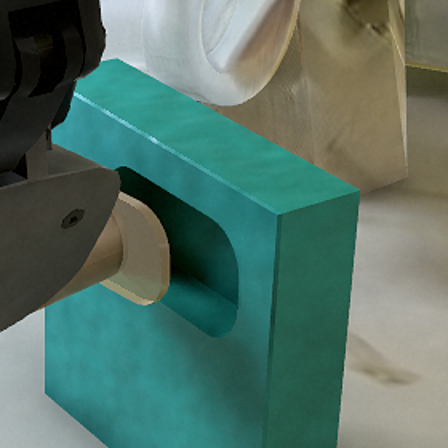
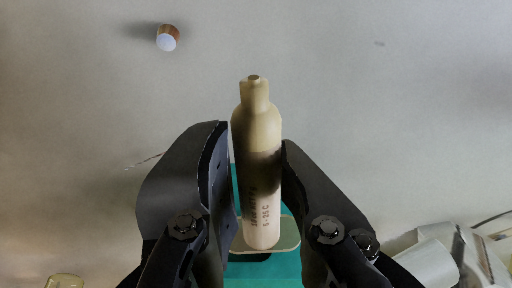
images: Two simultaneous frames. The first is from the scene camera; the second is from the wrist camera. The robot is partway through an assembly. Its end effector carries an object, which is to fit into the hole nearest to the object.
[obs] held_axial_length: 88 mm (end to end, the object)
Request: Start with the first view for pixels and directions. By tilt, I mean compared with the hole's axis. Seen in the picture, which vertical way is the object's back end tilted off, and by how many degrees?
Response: Down, 6°
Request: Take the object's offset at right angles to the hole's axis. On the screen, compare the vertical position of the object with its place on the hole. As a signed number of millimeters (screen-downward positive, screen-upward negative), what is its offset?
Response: -7.5 mm
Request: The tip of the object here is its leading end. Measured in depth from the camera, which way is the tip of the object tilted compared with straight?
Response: Away from the camera
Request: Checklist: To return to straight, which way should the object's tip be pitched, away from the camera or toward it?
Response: The tip should be pitched 4° toward the camera.
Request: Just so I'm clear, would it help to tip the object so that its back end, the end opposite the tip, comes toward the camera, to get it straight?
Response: No
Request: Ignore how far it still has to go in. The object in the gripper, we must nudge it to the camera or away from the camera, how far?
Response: To the camera, 12.5 mm.
